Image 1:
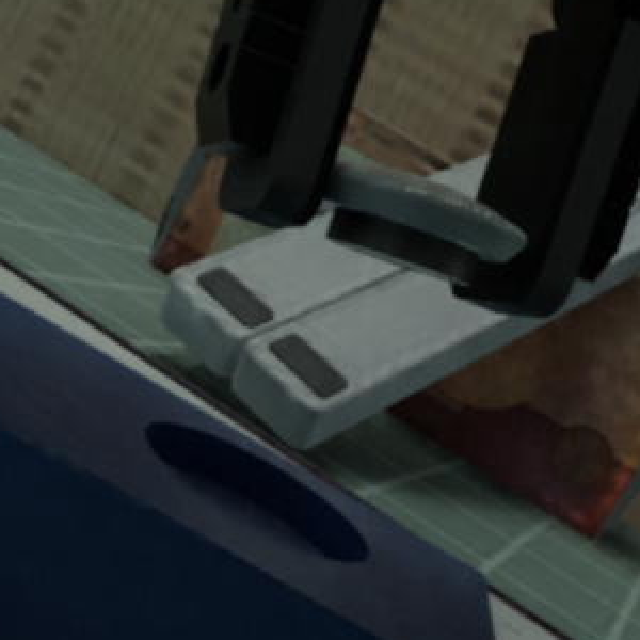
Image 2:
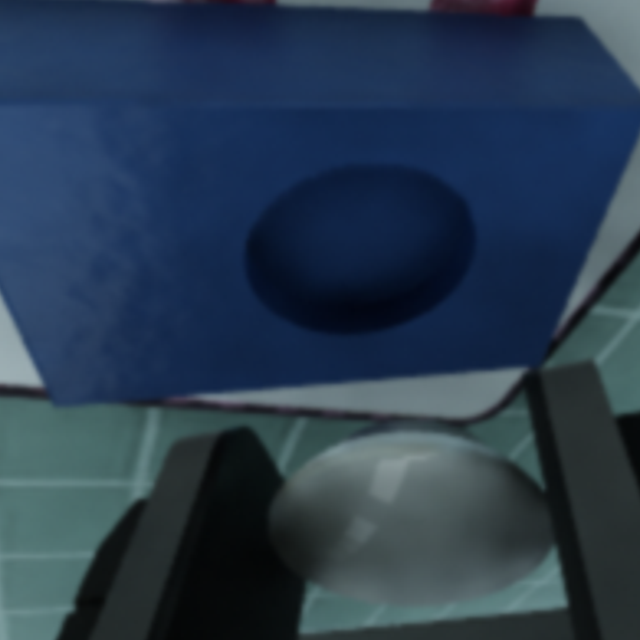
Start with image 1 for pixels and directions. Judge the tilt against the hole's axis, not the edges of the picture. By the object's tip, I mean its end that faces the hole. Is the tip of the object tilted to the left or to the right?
The tip is tilted to the right.
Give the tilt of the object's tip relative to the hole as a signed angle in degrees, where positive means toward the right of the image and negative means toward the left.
+12°
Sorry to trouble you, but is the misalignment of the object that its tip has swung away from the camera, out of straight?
No
